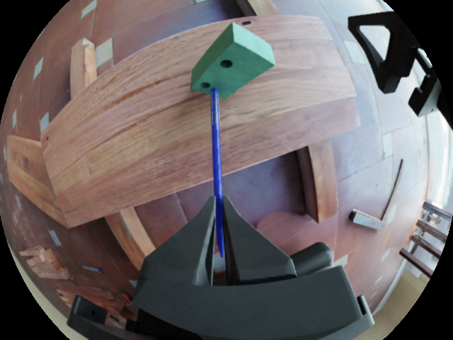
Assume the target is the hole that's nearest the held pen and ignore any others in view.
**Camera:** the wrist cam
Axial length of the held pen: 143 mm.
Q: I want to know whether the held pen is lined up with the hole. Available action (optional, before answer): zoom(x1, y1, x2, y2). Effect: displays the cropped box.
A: zoom(170, 40, 270, 140)
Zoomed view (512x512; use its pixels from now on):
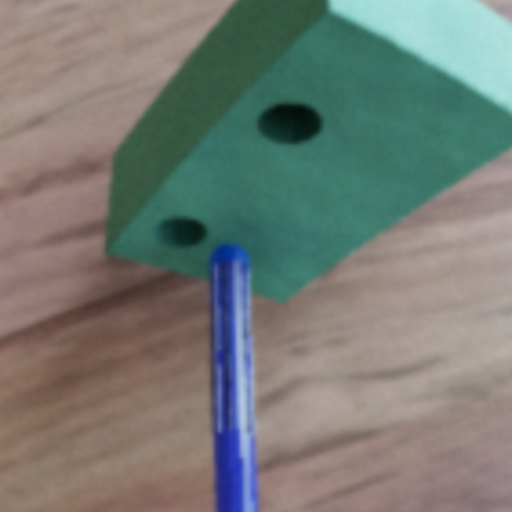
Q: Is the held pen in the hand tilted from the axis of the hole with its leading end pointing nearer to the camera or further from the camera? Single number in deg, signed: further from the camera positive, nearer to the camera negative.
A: +2
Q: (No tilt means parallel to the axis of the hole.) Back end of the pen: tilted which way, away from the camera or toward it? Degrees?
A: Toward the camera, 2°
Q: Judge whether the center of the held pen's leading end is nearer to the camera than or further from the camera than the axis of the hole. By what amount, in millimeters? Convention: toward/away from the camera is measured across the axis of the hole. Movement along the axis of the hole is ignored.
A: 2 mm further
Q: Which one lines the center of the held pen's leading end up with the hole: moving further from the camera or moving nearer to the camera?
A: Nearer
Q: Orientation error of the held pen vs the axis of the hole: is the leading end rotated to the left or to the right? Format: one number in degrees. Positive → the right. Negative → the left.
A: -1
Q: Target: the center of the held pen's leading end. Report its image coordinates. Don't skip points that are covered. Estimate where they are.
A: [228, 251]
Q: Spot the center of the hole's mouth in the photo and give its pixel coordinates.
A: [180, 232]
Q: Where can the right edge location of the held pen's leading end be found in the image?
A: [247, 251]
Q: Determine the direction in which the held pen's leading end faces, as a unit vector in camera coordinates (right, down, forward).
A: [-0.05, -0.99, 0.12]
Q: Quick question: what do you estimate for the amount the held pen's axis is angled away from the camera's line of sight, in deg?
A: 54
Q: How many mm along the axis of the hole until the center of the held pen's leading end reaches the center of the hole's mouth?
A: 3 mm
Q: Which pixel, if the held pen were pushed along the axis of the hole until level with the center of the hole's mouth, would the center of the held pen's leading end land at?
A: [228, 240]
